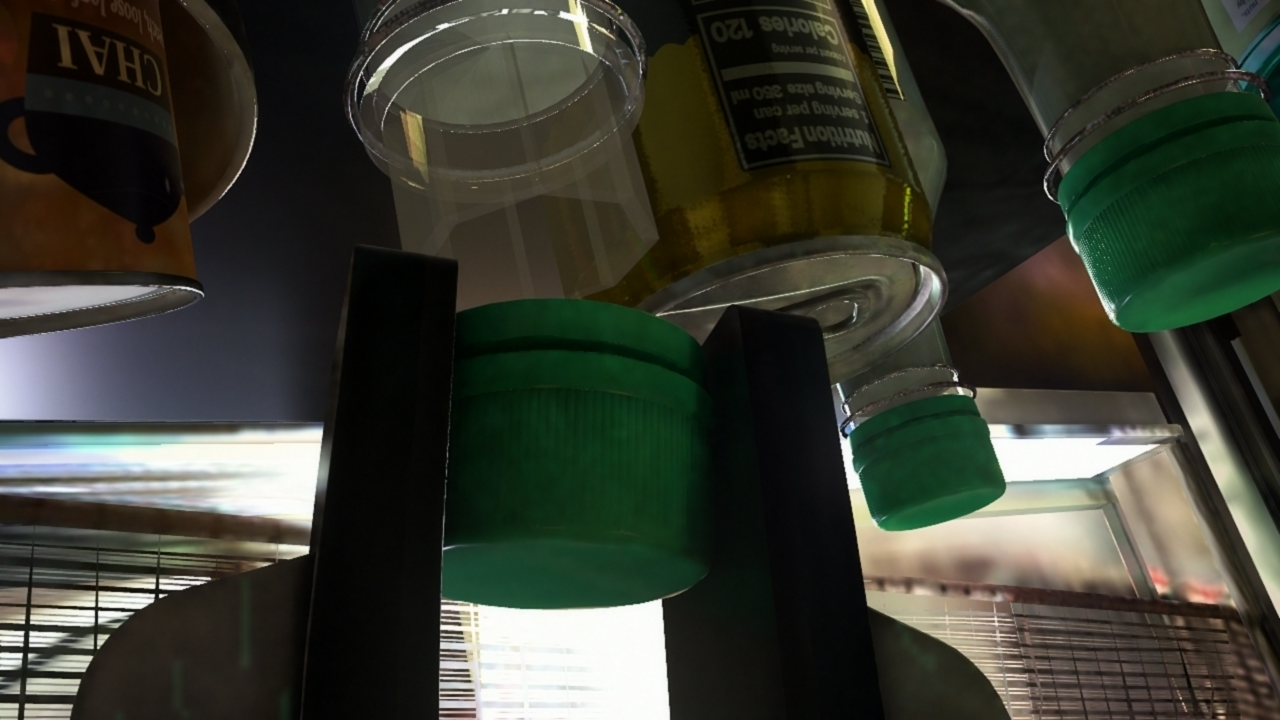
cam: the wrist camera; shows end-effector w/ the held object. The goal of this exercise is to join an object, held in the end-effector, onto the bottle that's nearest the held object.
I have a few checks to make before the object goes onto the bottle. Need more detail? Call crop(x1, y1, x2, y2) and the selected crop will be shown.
crop(170, 10, 880, 720)
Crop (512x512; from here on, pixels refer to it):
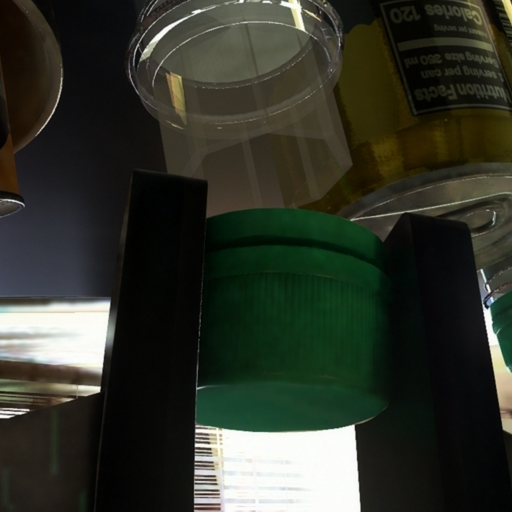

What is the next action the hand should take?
Tilt the object's back end 12.4° right, pivoting on its leading end. Move the object 5.5 mm toward the camera. Then guide it straight on.
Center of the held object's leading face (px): (280, 256)
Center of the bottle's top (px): (263, 177)
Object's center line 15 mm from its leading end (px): (277, 381)
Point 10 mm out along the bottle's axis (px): (280, 255)
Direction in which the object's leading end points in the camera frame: [-0.01, -0.91, 0.42]
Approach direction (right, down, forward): [-0.22, -0.89, 0.39]
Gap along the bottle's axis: 7.8 mm
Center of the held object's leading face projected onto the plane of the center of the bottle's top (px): (267, 198)
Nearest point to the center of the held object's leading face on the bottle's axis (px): (276, 237)
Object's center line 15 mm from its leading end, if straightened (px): (307, 379)
